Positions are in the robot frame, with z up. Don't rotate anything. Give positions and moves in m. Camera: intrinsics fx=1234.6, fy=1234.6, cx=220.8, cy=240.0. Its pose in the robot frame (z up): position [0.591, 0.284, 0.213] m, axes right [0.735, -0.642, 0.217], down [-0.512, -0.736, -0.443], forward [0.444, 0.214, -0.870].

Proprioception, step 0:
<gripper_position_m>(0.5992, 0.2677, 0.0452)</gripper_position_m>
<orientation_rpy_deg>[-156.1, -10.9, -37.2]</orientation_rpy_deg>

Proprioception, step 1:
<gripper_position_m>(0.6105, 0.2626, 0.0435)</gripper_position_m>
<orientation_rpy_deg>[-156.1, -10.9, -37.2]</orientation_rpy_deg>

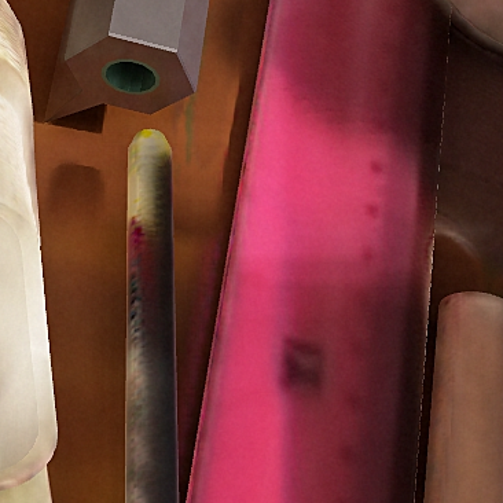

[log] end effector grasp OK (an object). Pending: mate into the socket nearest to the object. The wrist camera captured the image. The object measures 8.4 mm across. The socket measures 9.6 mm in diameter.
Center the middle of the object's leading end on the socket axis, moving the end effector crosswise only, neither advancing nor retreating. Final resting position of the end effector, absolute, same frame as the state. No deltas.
(0.6064, 0.2670, 0.0508)
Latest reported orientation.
[-156.1, -10.9, -37.2]
